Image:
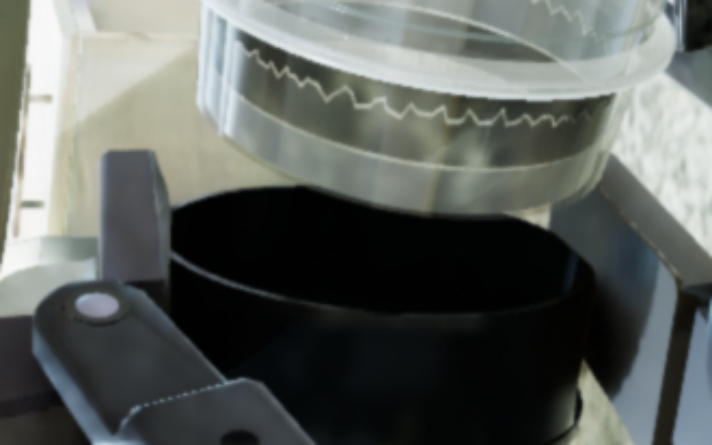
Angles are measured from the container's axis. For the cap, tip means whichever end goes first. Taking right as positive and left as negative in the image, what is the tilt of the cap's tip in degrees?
-6°
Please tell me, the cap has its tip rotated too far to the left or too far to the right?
Too far to the left.
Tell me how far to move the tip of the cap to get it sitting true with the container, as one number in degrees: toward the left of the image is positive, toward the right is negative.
-6°
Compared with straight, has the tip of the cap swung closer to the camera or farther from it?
farther
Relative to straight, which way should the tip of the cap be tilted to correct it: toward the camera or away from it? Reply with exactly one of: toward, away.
toward
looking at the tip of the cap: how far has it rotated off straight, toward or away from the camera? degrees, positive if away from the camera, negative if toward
+12°
